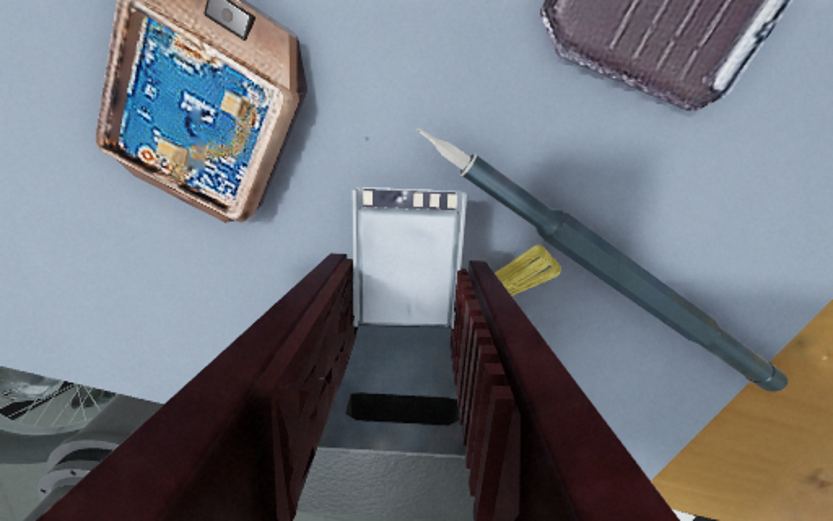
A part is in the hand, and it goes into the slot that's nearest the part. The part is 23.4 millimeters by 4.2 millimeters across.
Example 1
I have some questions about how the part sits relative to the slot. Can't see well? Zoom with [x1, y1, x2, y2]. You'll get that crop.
[240, 110, 620, 490]
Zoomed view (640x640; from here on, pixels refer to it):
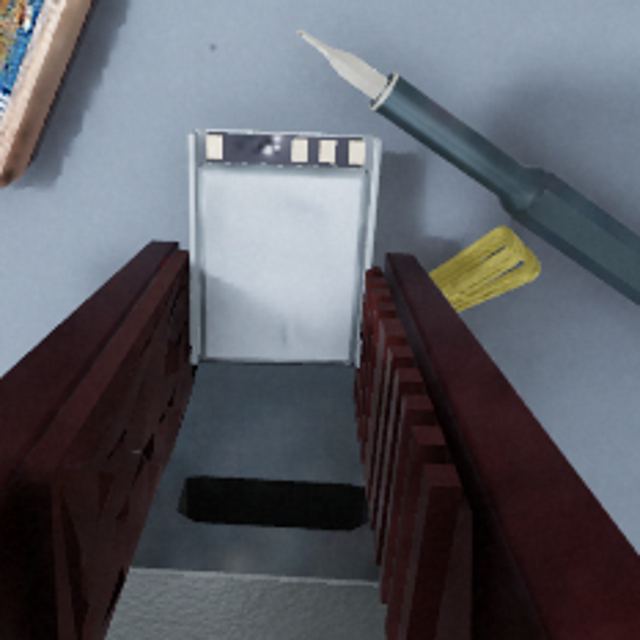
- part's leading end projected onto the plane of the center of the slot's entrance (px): x=274, y=476

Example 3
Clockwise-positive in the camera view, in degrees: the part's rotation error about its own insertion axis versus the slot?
-3°

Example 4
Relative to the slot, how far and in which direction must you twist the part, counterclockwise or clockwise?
Twist it 3° clockwise.
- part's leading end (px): x=277, y=363

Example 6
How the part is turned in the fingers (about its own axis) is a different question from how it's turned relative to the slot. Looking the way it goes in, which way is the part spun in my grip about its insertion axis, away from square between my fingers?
Counterclockwise

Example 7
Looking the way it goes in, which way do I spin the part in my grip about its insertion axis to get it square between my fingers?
Clockwise

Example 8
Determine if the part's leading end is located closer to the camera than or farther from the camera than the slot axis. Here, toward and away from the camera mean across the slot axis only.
farther

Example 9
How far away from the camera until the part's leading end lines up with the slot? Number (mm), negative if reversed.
-4.8
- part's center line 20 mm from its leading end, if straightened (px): x=281, y=228

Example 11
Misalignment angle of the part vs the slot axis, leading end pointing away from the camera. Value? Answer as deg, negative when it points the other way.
-9

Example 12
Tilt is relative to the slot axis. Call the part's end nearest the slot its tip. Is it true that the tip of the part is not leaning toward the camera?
No
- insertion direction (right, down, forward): [-0.04, 0.91, 0.42]
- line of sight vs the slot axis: 41 degrees
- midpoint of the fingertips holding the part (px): x=278, y=324
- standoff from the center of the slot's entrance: 21.0 mm
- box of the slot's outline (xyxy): [173, 475, 370, 532]
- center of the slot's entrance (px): x=274, y=502
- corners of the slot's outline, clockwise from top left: x=186, y=475, x=366, y=485, x=370, y=532, x=173, y=521
